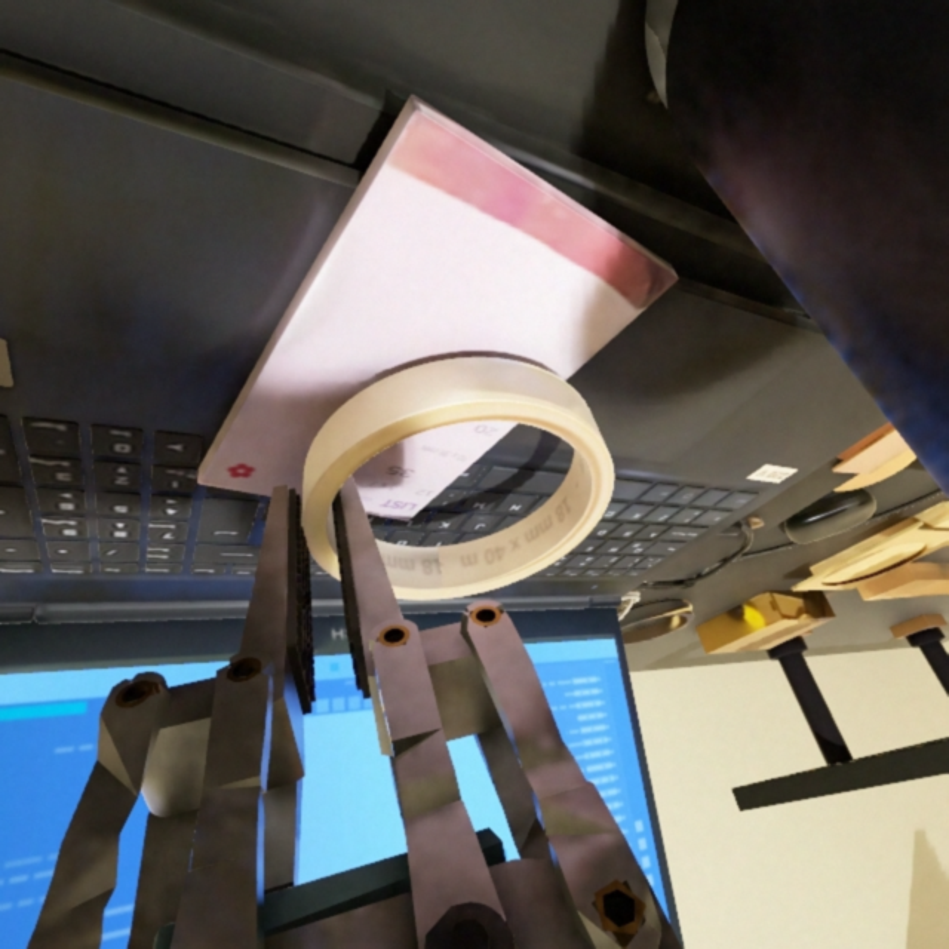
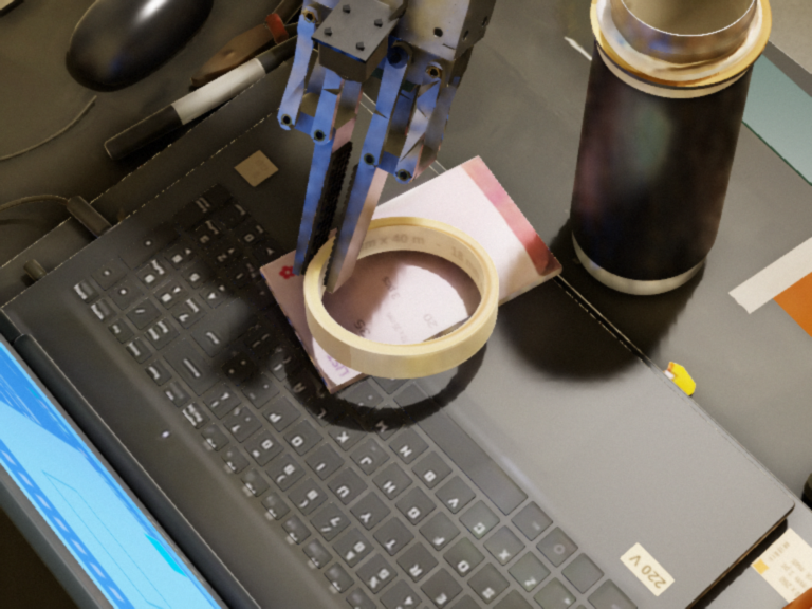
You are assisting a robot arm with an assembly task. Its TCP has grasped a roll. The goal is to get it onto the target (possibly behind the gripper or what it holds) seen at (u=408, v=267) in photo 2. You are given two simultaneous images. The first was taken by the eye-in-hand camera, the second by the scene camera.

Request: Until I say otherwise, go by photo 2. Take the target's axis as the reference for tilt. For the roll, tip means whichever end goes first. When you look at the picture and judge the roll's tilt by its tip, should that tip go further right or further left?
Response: The tip should go further right.

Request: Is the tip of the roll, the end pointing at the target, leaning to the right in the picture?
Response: No

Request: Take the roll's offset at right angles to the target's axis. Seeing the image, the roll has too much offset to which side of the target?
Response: The left

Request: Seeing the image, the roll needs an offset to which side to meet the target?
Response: The right

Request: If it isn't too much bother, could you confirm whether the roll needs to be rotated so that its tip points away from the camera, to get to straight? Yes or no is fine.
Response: Yes

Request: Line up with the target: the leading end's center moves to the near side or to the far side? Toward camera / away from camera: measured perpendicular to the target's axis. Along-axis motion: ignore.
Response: far side

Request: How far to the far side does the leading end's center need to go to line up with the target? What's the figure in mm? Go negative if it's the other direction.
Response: +30
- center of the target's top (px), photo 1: [411, 392]
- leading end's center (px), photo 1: [453, 473]
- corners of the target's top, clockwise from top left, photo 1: [417, 100], [681, 279], [409, 521], [191, 485]
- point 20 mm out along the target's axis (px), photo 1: [421, 446]
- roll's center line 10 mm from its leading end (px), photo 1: [457, 496]
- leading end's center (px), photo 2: [401, 306]
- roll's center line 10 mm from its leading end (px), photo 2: [401, 294]
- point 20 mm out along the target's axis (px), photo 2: [406, 248]
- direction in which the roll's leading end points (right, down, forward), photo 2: [0.01, 0.63, 0.78]
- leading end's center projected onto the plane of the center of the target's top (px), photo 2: [403, 318]
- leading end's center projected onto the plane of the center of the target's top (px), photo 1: [446, 443]

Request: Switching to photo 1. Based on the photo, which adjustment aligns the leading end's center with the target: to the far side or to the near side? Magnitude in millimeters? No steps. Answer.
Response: 30 mm to the near side
